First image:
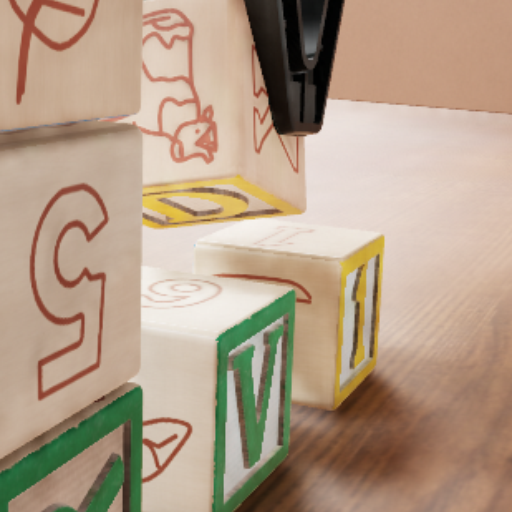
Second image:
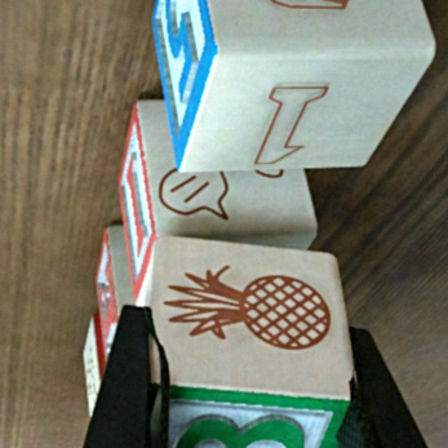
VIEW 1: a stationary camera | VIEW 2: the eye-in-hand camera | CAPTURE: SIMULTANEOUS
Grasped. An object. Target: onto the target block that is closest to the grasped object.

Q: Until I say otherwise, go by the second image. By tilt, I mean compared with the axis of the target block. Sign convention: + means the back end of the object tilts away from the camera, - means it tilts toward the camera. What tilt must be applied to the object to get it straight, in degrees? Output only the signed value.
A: +23

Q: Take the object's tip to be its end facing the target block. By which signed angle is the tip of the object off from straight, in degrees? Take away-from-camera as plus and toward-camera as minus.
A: +23°

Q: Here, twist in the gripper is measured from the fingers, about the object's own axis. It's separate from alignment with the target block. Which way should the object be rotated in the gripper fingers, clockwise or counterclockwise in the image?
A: Clockwise

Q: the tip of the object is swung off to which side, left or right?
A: right

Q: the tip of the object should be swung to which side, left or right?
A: left

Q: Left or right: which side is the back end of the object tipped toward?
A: Left

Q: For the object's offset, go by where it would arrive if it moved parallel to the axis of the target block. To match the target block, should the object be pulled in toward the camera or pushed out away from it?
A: Pushed out

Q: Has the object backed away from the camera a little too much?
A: No
